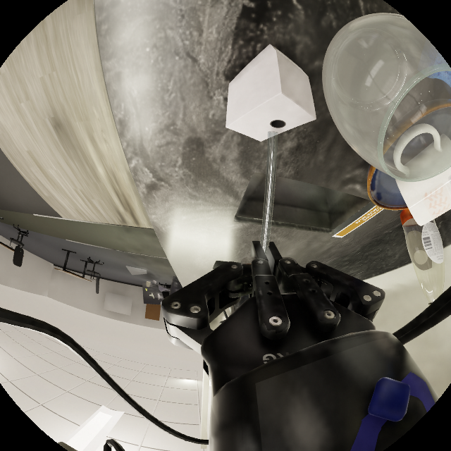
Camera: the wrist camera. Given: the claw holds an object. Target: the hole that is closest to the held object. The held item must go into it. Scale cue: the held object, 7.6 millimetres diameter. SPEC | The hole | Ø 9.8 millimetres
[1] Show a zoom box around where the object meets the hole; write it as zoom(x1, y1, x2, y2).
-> zoom(210, 90, 310, 190)
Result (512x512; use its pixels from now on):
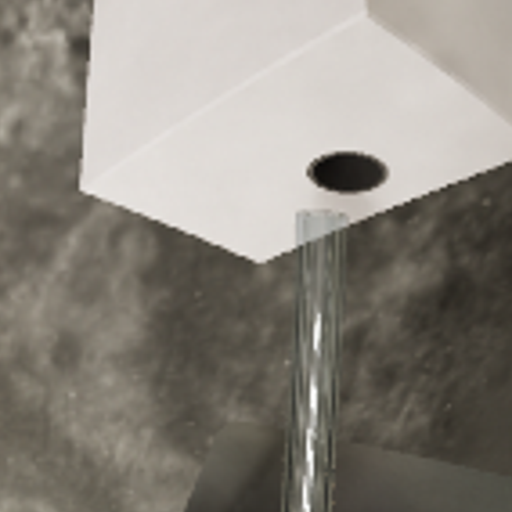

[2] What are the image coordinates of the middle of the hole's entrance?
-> (347, 173)

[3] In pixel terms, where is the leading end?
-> (321, 212)

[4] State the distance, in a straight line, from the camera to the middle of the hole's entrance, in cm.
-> 14.2 cm

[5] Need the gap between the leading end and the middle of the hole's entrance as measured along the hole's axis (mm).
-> 4

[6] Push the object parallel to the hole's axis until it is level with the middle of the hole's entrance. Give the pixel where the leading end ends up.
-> (321, 190)

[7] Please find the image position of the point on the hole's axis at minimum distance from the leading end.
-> (348, 195)

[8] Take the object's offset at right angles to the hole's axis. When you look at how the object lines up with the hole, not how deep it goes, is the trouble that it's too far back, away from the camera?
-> Yes

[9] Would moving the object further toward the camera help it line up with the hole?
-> Yes

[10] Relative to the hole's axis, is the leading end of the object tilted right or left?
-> Right

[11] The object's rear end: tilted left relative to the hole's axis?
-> Yes

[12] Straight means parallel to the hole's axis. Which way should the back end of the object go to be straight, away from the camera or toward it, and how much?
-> Toward the camera, 22.6 degrees.
